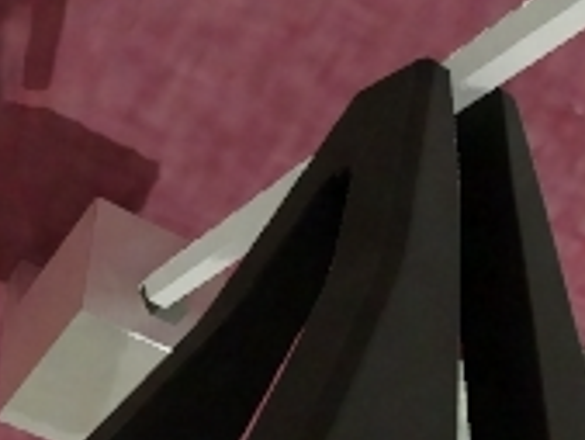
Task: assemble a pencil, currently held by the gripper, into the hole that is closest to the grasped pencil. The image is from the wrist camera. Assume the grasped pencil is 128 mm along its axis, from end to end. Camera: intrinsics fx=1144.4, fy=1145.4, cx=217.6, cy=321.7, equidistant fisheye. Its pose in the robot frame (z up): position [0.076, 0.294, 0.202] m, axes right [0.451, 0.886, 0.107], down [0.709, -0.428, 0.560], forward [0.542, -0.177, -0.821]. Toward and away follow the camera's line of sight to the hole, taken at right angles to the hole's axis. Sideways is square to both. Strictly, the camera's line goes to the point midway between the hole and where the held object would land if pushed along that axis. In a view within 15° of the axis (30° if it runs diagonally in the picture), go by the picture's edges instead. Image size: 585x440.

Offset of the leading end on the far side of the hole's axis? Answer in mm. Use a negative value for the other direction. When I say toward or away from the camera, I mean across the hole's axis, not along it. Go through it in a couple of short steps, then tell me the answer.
Leading end at (160, 288), hole at (164, 299)
Gap along the axis ≈ 7.7 mm
Pushed straight in, it lands at (136, 317)
Its miss has a component of 31.4 px closer to the camera
Scale that way ≈ 3.89 px/mm
Offset = 31.4 / 3.89 = 8.1 mm
=> -8.1
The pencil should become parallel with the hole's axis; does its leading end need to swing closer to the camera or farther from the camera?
Closer
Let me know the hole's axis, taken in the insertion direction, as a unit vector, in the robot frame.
[0.50, -0.83, -0.24]
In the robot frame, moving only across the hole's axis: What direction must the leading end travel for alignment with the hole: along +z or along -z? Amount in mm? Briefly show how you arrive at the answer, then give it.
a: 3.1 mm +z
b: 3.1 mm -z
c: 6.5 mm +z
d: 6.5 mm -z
Move right ≈ 1.5 mm, along [0.83, 0.38, 0.40]
Move farther from the camera ≈ 8.1 mm, along [0.24, 0.40, -0.88]
z: 1.5 × 0.4 + 8.1 × -0.88 = -6.5 mm
=> d
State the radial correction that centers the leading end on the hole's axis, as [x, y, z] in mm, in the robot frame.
[3.2, 3.8, -6.5]
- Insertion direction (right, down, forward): [-0.54, 0.58, 0.61]
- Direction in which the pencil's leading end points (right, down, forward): [-0.51, 0.31, 0.80]
